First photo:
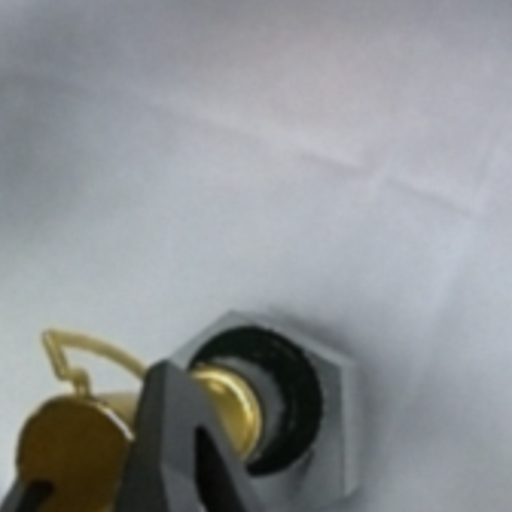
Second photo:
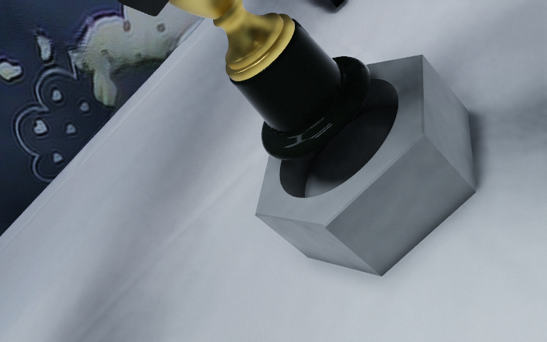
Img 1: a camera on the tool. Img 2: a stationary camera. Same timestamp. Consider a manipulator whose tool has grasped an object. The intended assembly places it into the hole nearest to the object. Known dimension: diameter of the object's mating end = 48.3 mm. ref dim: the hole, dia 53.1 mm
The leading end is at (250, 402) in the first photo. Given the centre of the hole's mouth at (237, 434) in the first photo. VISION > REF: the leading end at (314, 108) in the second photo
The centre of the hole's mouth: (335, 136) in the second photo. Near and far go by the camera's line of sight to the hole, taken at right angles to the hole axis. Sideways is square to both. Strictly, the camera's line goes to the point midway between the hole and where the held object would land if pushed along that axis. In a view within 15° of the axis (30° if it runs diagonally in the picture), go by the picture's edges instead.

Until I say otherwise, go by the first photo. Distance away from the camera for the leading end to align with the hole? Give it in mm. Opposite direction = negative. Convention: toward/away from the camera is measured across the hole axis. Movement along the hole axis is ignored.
+10
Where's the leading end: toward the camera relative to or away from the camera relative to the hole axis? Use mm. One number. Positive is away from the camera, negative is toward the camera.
-10
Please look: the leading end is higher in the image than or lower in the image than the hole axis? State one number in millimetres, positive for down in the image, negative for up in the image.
-9
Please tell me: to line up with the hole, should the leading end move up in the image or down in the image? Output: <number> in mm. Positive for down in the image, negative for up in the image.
+9
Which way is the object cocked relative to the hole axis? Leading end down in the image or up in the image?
up
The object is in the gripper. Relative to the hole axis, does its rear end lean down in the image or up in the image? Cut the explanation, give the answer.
down
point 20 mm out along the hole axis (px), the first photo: (212, 442)
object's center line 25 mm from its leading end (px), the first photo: (219, 415)
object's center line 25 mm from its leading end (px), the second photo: (272, 62)
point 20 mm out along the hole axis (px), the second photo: (298, 100)
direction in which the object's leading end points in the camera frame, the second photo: [0.62, 0.59, 0.52]
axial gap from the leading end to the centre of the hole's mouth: 7 mm
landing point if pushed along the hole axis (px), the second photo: (326, 120)
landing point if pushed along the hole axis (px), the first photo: (258, 400)
